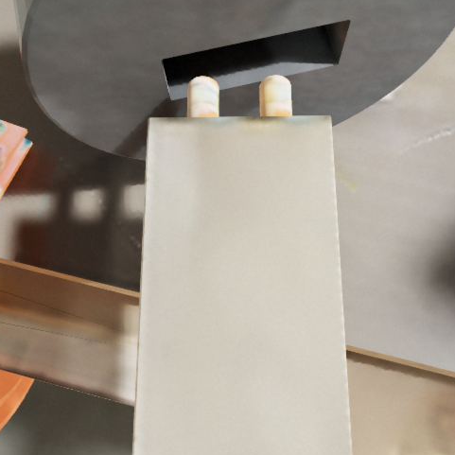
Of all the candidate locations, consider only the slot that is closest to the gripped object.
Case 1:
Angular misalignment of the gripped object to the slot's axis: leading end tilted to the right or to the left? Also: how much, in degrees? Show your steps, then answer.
Leading end at (239, 82)
50 mm back along its center line: (240, 261)
If it were straight, that would be at (286, 256)
The difference has a component of 45.2 px to the left
At about 4.07 px/mm, that's 45.2 / 4.07 = 11.1 mm
Its tail end leans asin(11.1 / 50) = 13° that way, so its leading end points to the right
Answer: right, 13 degrees
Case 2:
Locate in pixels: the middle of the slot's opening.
(256, 62)
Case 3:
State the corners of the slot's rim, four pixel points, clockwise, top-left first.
(160, 59), (351, 19), (338, 64), (171, 100)
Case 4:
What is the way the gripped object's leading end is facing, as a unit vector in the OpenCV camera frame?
[0.00, -0.96, 0.28]
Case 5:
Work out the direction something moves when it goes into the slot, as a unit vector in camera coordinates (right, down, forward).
[-0.23, -0.93, 0.28]
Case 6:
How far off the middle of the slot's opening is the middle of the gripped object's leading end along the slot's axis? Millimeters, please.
4.9 mm
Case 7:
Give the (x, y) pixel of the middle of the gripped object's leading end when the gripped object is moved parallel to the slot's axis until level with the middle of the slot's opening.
(235, 67)
